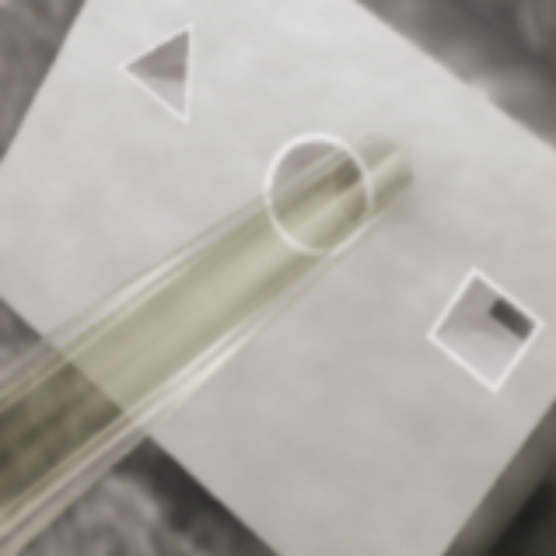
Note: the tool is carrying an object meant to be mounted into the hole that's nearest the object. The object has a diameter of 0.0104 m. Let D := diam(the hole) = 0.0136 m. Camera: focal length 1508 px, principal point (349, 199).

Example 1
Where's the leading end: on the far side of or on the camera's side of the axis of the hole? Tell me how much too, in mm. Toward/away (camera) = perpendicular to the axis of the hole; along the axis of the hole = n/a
Camera's side, 8.6 mm
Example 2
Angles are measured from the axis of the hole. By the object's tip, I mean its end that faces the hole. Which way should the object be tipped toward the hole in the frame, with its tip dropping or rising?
dropping
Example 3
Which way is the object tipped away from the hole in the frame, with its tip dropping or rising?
rising
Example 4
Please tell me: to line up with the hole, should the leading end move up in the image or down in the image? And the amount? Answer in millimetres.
Down, 1.3 mm
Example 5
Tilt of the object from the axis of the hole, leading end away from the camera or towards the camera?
Away
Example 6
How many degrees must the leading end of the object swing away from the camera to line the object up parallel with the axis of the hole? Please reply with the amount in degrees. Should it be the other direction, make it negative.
-8.8
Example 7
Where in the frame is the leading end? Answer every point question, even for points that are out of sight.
(371, 174)
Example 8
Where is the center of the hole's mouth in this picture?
(317, 194)
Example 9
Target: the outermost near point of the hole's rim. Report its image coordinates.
(365, 186)
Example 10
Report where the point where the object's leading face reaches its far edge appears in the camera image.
(331, 182)
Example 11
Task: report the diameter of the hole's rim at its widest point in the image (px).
109 px
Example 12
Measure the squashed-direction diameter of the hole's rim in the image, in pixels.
95 px
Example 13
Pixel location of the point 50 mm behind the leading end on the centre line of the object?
(225, 286)
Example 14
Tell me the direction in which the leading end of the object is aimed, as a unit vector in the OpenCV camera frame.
[0.28, -0.22, 0.93]
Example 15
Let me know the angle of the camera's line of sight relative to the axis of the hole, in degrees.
28.5°
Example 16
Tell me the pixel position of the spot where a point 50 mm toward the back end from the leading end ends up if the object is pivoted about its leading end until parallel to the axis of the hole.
(134, 215)
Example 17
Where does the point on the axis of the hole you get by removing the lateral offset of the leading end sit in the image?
(312, 195)
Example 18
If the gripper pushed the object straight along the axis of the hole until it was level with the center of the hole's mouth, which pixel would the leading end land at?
(376, 173)
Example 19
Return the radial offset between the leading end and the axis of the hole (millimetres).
8.7 mm
